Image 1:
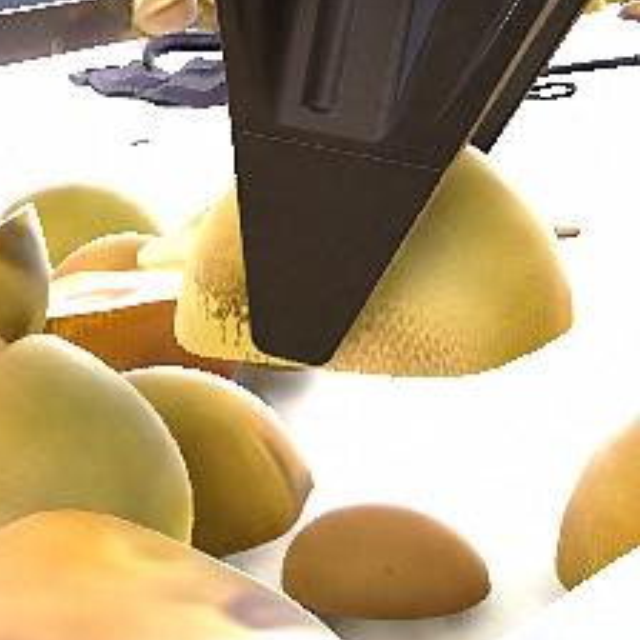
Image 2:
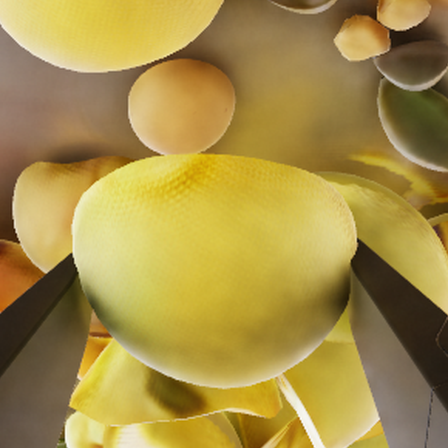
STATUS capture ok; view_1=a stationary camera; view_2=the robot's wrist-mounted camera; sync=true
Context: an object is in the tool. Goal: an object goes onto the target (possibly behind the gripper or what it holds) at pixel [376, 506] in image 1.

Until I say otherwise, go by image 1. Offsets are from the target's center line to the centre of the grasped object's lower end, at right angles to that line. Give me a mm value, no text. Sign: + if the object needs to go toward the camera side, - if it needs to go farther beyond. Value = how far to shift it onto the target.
-8.3
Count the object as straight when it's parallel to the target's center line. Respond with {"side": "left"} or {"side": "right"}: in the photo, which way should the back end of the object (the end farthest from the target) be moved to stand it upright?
{"side": "left"}
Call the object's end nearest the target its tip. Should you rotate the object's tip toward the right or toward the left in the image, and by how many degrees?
Toward the right, 5°
